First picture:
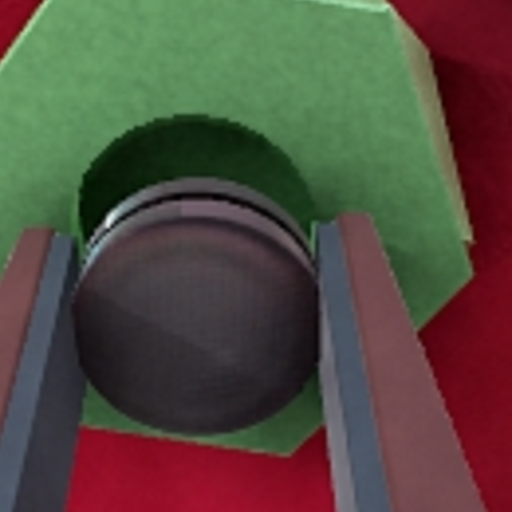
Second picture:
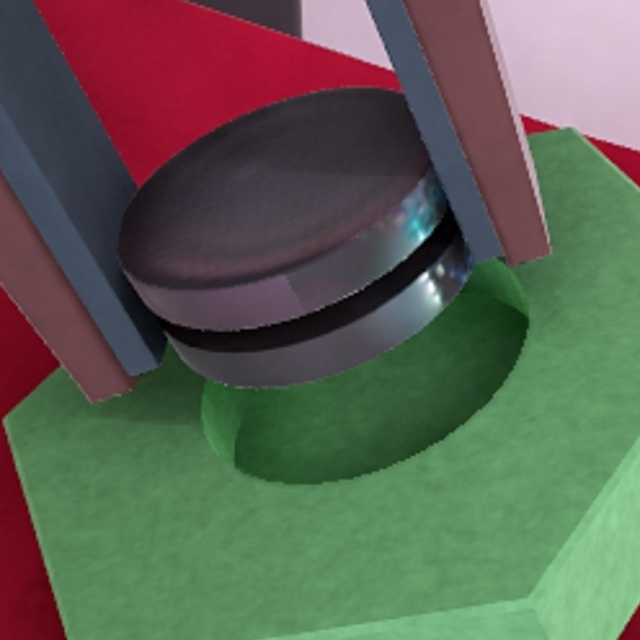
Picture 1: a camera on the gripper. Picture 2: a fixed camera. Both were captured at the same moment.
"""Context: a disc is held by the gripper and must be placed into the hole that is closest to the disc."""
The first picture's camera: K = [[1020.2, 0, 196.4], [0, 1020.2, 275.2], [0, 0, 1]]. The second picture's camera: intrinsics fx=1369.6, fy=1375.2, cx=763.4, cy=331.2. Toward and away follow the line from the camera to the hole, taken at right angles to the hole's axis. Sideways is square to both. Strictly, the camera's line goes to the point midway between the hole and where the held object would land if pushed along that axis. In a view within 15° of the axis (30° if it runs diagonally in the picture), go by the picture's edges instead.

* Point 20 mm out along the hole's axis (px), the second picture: [286, 204]
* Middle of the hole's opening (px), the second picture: [365, 352]
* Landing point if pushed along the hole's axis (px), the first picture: [201, 266]
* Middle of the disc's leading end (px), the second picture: [330, 278]
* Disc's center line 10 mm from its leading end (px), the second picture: [290, 202]
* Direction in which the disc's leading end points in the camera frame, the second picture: [0.20, 0.73, 0.65]
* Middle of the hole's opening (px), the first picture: [193, 234]
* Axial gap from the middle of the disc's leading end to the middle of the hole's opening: 7 mm
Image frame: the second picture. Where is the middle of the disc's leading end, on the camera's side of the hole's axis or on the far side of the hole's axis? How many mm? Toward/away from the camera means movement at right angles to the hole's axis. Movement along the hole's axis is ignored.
5 mm to the far side
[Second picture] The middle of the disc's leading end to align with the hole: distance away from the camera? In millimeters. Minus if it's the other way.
-5
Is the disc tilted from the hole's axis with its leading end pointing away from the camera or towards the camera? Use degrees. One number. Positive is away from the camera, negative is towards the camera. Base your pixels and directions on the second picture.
-2
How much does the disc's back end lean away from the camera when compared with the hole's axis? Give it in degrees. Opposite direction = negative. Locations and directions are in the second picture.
2
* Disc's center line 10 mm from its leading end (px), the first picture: [197, 321]
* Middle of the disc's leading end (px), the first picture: [199, 286]
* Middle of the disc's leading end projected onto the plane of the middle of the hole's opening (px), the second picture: [355, 324]
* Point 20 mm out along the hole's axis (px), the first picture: [186, 295]
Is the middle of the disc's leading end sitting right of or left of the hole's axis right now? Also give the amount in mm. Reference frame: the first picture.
2 mm right
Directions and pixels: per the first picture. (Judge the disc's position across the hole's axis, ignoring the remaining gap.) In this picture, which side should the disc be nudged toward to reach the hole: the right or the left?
It should be nudged toward the left.
